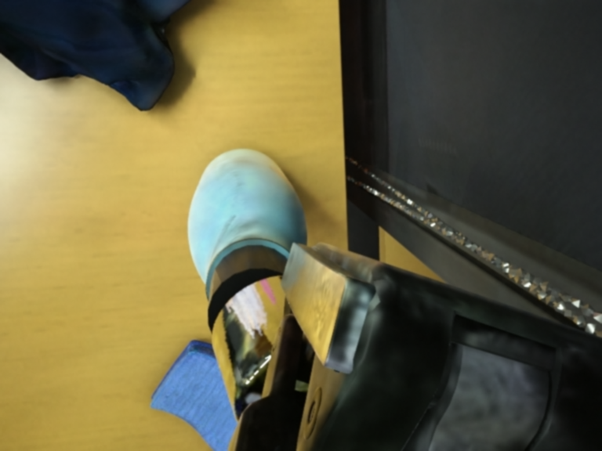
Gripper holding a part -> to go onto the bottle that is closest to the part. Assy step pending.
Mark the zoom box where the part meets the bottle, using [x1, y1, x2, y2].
[180, 150, 420, 390]
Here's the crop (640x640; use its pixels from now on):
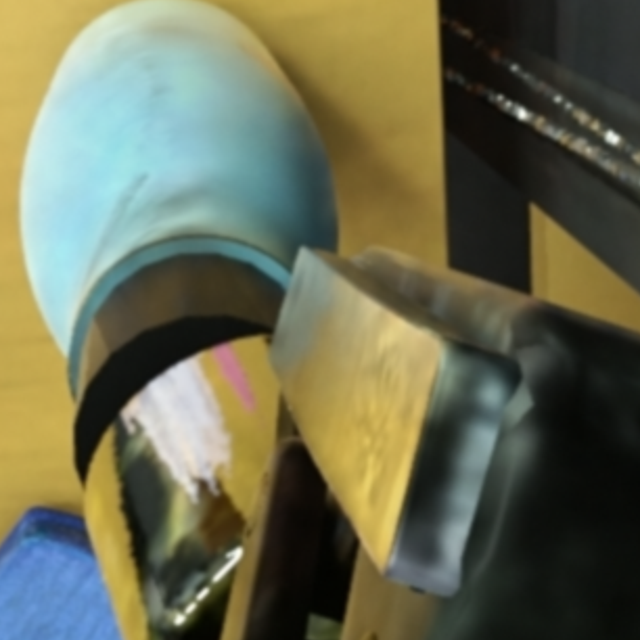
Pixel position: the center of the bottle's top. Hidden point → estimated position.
[207, 441]
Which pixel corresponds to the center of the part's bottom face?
[247, 471]
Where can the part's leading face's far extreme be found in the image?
[254, 591]
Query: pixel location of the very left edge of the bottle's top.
[72, 463]
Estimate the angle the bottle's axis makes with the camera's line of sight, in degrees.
23°
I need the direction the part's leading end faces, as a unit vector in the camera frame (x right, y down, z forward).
[-0.35, -0.47, 0.81]
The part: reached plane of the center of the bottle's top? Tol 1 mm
no
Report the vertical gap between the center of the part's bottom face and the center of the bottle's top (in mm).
12 mm
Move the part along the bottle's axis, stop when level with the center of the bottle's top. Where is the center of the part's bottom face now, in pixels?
[240, 430]
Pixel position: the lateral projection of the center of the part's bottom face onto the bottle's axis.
[212, 483]
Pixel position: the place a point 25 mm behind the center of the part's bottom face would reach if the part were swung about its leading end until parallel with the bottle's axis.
[266, 575]
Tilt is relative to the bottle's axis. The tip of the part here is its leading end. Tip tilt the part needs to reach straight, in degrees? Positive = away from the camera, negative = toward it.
+18°
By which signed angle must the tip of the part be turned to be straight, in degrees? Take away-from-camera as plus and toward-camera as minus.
+18°
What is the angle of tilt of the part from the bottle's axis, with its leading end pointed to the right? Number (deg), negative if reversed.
-11
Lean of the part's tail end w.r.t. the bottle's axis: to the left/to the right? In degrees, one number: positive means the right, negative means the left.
11
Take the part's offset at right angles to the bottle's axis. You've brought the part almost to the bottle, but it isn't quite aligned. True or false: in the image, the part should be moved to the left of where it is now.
True
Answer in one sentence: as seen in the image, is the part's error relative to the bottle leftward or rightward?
Its error is rightward.
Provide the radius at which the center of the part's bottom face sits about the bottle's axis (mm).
4 mm
